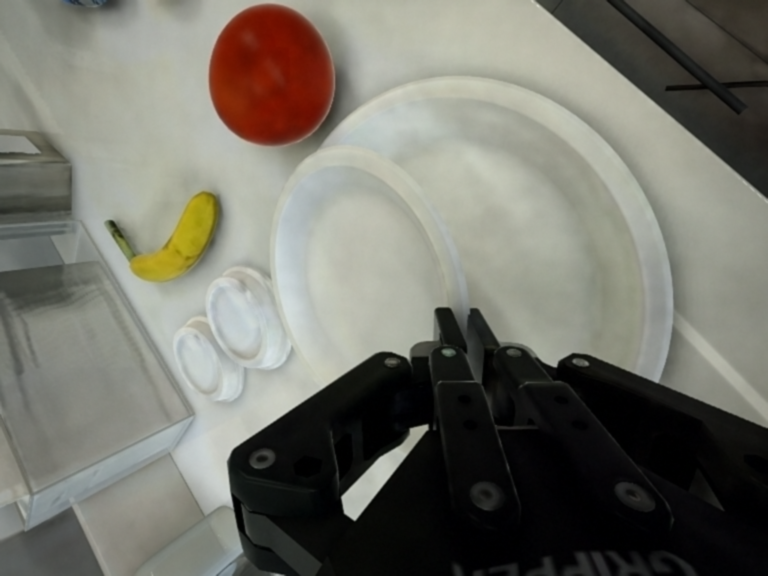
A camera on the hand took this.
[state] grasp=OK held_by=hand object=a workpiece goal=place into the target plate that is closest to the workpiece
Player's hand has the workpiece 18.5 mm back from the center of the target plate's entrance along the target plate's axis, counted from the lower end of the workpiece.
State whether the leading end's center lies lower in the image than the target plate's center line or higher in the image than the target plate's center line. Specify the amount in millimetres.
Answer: Higher, 18.7 mm
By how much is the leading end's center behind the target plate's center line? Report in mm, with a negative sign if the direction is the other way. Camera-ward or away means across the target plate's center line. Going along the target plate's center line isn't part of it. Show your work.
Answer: Leading end at (361, 290), target plate at (422, 301)
Gap along the axis ≈ 18.5 mm
Pushed straight in, it lands at (380, 283)
Its miss has a component of 32.0 px away from the viewer
Scale that way ≈ 1.43 px/mm
Offset = 32.0 / 1.43 = 22.4 mm
=> 22.4
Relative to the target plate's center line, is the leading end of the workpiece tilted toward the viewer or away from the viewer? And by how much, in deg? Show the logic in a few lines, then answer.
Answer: Leading end at (361, 290)
10 mm back along its center line: (348, 294)
If it were straight, that would be at (350, 294)
The difference has a component of 2.1 px away from the viewer
At about 1.39 px/mm, that's 2.1 / 1.39 = 1.5 mm
Its back end leans asin(1.5 / 10) = 9° that way, so its leading end points toward the viewer
=> Toward, 9°
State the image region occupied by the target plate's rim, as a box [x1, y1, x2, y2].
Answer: [294, 101, 641, 473]
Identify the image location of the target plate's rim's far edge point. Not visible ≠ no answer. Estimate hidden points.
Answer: (308, 344)
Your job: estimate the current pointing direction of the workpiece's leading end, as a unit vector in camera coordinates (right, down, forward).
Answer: [0.68, -0.23, 0.70]
